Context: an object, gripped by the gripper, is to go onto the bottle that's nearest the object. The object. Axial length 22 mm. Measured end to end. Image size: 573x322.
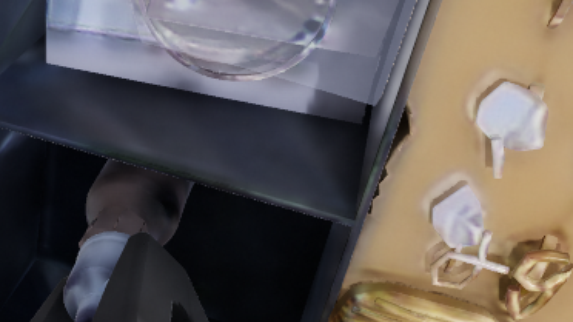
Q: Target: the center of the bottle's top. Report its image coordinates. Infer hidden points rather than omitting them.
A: (108, 253)

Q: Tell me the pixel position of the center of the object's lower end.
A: (120, 267)

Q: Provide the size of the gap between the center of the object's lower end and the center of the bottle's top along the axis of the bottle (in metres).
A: 0.004

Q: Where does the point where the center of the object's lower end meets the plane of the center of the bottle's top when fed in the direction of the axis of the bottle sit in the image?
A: (126, 255)

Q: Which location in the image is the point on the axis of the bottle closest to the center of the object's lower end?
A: (101, 265)

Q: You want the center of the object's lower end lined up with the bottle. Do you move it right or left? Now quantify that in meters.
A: 0.003 m left

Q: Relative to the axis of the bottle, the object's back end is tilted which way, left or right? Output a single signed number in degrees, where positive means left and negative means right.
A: -2

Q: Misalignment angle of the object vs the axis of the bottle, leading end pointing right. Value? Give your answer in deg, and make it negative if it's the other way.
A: -2

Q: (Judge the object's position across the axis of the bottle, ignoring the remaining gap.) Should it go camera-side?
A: No.

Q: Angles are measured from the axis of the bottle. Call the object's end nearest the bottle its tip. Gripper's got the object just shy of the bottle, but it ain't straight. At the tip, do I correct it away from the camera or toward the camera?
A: Toward
